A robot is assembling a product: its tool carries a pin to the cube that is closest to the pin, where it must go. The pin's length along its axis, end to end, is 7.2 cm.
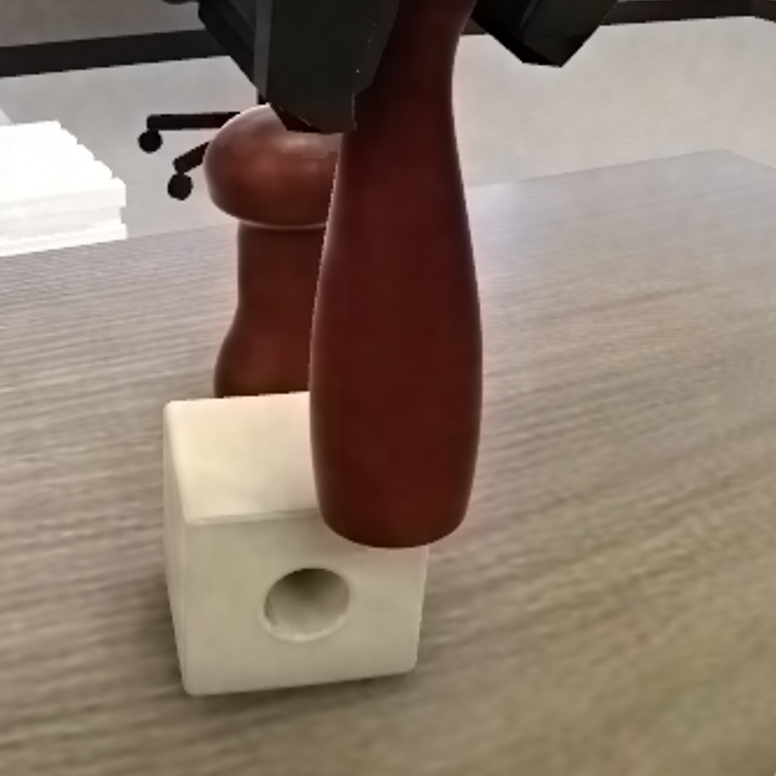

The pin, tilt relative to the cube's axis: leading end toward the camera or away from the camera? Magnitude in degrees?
1.9 degrees toward

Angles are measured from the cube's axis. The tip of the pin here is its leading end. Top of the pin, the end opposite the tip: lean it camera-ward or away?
Camera-ward

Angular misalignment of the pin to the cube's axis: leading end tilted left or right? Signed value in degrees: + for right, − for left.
2.1

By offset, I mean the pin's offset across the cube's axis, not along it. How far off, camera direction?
15.8 mm too close to the camera.

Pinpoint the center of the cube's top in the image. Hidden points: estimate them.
(290, 444)

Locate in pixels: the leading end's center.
(392, 510)

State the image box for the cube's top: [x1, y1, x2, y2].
[162, 382, 436, 518]

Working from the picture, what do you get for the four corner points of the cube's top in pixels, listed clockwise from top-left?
(162, 398), (376, 382), (436, 493), (184, 518)

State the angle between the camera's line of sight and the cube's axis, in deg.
58.7

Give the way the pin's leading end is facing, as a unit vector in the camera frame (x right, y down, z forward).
[0.04, 0.96, 0.27]

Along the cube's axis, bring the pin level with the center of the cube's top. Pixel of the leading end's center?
(391, 519)

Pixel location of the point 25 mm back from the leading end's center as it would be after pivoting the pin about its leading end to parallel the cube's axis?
(406, 311)
